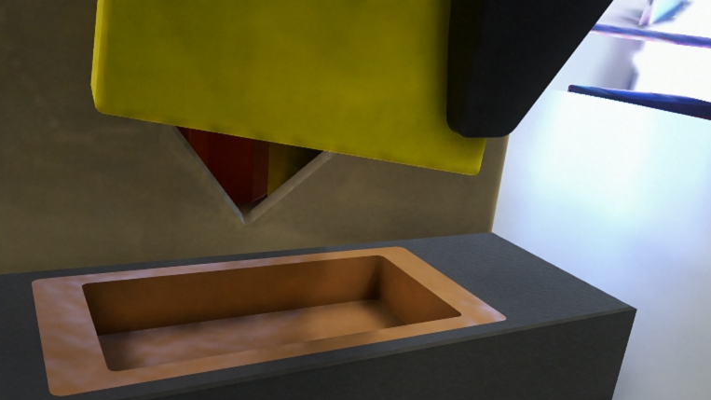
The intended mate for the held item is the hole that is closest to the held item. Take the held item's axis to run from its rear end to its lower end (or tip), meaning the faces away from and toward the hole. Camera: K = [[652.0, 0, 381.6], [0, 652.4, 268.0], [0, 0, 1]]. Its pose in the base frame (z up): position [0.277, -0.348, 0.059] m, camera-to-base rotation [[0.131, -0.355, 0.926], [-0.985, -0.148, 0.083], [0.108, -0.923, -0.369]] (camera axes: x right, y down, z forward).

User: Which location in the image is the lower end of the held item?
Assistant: [286, 134]
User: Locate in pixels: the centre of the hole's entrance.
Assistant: [276, 300]
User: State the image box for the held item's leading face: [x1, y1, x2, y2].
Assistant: [90, 90, 480, 177]
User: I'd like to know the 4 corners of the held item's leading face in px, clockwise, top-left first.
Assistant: [90, 90], [405, 147], [480, 177], [93, 113]
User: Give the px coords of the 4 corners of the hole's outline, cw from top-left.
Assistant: [80, 283], [381, 254], [464, 315], [108, 373]
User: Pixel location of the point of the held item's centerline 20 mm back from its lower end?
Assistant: [308, 10]
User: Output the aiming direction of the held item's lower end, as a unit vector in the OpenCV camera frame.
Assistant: [-0.21, 0.94, 0.26]
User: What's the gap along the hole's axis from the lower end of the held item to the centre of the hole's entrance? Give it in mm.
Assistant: 30.9 mm
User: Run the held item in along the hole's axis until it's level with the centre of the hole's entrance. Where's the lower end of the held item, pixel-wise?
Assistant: [277, 300]
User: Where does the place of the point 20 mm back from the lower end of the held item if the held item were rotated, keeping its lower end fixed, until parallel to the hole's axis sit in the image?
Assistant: [293, 7]
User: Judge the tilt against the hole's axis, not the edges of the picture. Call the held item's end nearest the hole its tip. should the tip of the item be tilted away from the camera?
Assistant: yes
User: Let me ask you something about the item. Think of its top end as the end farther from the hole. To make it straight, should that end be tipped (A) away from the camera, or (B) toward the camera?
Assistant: B
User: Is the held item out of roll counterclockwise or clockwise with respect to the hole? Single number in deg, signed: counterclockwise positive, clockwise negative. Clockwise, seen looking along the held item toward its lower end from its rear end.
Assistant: -6
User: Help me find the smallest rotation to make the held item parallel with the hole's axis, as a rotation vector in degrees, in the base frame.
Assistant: [-5, -7, 0]
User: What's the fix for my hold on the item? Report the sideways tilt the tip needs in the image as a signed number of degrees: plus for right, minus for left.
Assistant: 7°
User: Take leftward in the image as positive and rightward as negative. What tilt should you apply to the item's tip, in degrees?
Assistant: -7°
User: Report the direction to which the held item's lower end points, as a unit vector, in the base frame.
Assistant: [-0.12, 0.09, -0.99]
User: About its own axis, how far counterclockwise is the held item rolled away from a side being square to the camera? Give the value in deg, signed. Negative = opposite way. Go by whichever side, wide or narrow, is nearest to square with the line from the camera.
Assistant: 17
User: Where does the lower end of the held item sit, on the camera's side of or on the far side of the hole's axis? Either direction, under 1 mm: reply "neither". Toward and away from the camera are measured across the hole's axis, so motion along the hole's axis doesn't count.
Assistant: neither
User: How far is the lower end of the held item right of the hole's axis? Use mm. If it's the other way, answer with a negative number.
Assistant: 0.2
